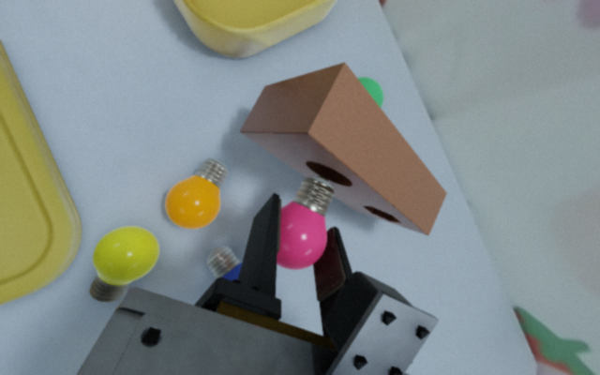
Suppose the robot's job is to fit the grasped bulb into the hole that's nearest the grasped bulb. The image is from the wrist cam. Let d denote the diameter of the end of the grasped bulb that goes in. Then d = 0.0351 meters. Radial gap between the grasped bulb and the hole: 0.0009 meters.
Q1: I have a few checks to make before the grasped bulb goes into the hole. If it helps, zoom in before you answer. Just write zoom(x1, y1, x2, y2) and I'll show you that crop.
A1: zoom(230, 130, 420, 320)
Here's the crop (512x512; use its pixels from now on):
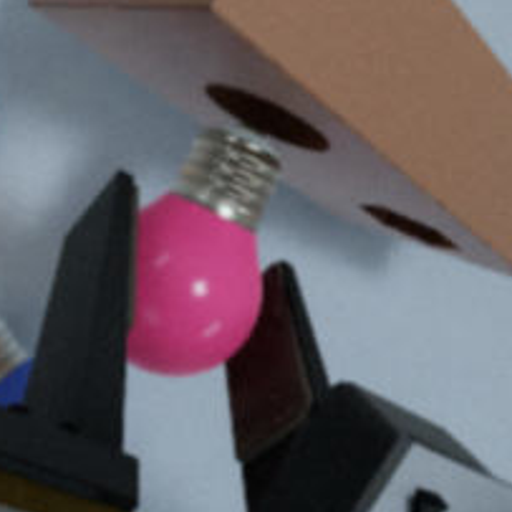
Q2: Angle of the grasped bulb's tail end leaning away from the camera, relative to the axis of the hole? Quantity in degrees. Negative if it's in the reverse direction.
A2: 1
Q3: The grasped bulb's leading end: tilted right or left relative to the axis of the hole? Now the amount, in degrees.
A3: 1° left
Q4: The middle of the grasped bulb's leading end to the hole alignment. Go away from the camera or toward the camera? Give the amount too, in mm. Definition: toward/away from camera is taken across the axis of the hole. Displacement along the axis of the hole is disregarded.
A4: Can't tell exactly from this view: probably between 1.0 mm away and 14.0 mm away. I'd look again from closer, or from another side.
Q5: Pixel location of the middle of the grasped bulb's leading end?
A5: (253, 127)
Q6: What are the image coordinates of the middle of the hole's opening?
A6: (266, 118)
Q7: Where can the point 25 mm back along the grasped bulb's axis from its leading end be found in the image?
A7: (211, 213)
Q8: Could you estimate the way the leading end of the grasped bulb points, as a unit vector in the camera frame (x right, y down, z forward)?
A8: [0.44, -0.89, 0.11]
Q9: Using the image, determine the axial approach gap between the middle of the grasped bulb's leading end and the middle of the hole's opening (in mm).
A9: 4.2
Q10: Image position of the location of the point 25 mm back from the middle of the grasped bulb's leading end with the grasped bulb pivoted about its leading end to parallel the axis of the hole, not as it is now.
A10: (210, 212)
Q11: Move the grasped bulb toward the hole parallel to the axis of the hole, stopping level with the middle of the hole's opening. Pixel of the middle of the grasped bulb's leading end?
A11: (260, 112)
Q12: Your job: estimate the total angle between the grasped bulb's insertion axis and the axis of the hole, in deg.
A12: 1
